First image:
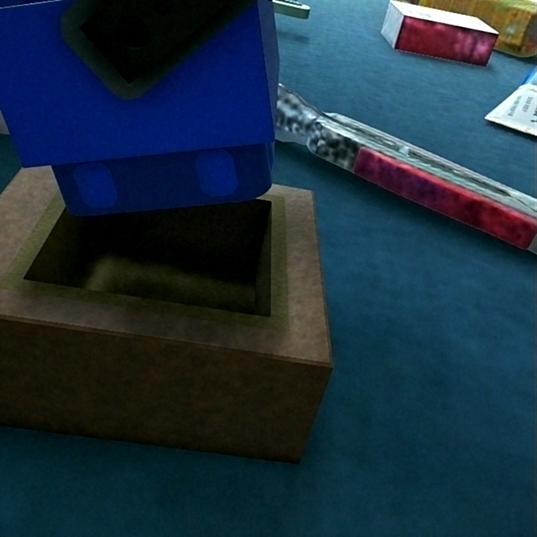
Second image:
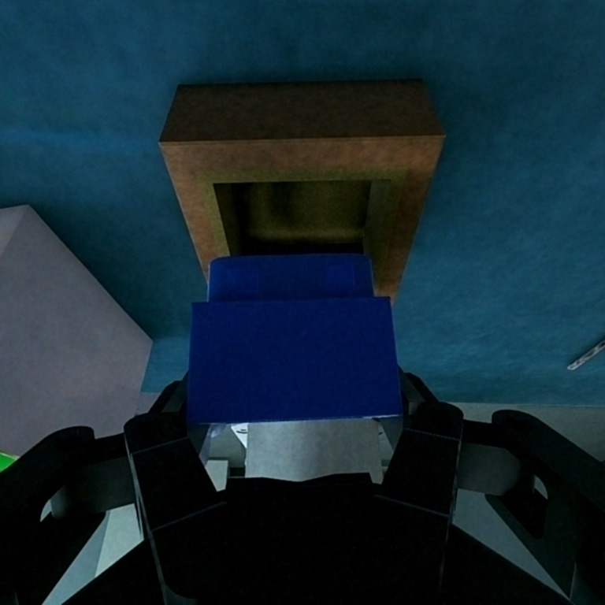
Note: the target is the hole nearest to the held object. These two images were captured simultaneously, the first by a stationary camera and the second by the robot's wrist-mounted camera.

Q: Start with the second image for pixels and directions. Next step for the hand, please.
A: Tilt the held object's back end 18° towards the camera, pivoting on its leading end. Move the held object 5.5 mm right. Then slide it straight in.
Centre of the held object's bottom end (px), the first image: (180, 161)
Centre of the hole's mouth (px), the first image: (167, 233)
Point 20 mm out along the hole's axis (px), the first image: (173, 178)
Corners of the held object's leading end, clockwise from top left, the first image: (112, 133), (276, 115), (271, 199), (59, 219)
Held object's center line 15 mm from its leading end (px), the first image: (169, 114)
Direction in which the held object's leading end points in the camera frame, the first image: [0.13, 0.80, 0.58]
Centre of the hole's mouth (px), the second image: (303, 244)
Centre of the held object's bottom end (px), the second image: (290, 283)
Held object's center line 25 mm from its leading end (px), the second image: (292, 343)
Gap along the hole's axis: 23.2 mm
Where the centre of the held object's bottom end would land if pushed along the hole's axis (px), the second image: (290, 242)
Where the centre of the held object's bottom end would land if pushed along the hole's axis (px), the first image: (172, 225)
